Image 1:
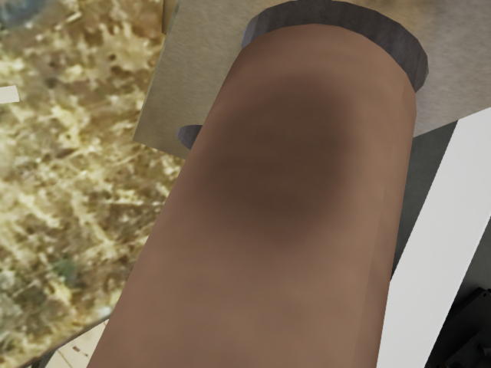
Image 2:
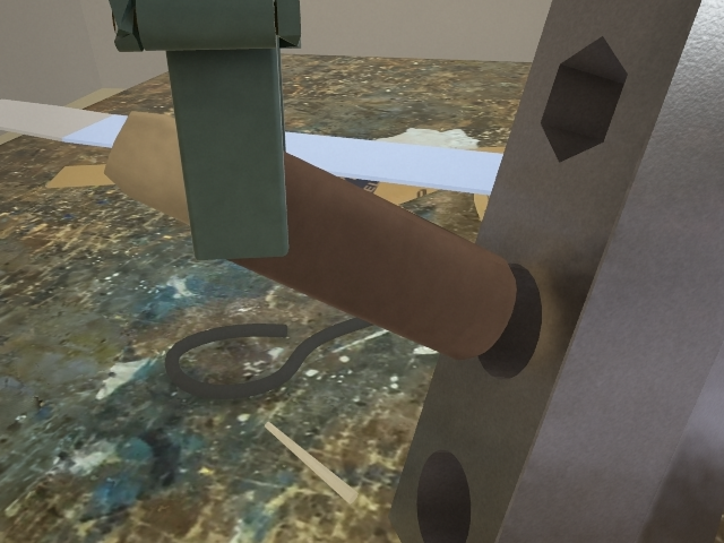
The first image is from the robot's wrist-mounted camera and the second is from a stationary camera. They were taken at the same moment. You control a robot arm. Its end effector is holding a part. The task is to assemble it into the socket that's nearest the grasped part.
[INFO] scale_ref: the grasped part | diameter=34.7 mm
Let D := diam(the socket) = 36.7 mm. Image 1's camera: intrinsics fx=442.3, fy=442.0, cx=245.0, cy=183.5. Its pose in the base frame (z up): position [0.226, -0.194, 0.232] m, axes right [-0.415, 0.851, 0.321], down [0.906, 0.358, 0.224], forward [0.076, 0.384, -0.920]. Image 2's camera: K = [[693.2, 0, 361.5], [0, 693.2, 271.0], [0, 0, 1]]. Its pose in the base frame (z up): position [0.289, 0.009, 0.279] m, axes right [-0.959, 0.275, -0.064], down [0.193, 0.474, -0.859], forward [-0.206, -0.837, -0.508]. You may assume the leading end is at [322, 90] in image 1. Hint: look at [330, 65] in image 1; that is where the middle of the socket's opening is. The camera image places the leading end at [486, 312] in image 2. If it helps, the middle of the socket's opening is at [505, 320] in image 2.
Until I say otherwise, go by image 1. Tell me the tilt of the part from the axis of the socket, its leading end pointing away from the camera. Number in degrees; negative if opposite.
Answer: 15

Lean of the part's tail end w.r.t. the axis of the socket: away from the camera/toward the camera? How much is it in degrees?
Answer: Toward, 15 degrees

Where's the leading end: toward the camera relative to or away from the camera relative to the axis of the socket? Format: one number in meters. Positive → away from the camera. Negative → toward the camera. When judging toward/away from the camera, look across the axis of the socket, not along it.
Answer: -0.0020

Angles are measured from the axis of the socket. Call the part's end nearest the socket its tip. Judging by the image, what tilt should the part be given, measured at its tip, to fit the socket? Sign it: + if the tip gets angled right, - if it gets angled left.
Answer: -2°

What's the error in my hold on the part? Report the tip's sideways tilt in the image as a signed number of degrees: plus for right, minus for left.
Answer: 2°

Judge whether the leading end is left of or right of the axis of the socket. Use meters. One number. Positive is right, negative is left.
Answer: -0.0003
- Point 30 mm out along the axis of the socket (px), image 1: [294, 205]
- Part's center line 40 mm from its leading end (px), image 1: [261, 282]
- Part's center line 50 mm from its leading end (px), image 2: [346, 247]
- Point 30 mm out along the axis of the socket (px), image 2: [421, 309]
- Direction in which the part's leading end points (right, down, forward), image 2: [0.87, 0.39, 0.30]
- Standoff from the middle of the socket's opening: 0.0071 m
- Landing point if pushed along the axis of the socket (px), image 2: [505, 314]
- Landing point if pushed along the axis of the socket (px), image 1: [330, 59]

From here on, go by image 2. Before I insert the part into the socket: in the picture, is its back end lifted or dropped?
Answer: Lifted

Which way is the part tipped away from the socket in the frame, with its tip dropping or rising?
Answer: dropping
